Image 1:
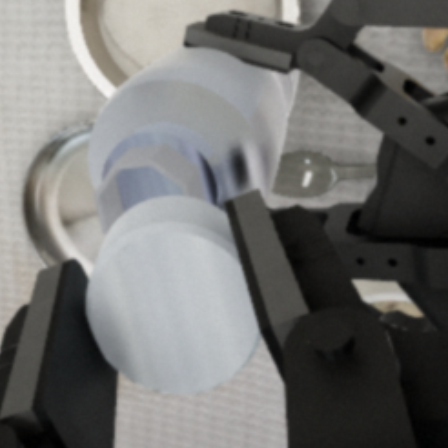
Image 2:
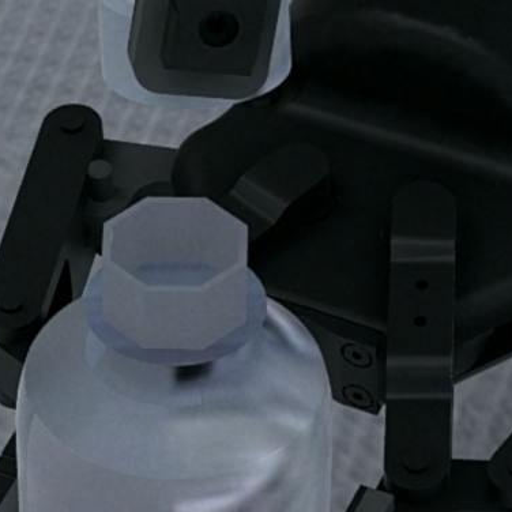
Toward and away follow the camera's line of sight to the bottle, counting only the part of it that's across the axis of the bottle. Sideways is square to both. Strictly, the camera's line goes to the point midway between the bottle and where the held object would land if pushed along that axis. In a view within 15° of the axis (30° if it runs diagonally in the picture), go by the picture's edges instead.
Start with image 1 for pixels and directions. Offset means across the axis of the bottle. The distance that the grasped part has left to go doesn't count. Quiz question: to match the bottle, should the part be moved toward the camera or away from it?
Away from it
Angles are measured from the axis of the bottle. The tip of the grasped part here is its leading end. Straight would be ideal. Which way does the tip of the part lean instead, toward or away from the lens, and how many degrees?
Away from the lens, 11°
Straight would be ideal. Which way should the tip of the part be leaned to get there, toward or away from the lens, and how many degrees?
Toward the lens, 11°
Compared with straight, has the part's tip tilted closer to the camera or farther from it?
Farther from the camera.
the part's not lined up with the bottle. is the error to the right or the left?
to the right
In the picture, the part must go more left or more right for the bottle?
More left
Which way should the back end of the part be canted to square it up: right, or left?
It should be canted left.
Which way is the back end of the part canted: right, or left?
It's canted right.
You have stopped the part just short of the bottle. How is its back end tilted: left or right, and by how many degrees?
Right, 7°
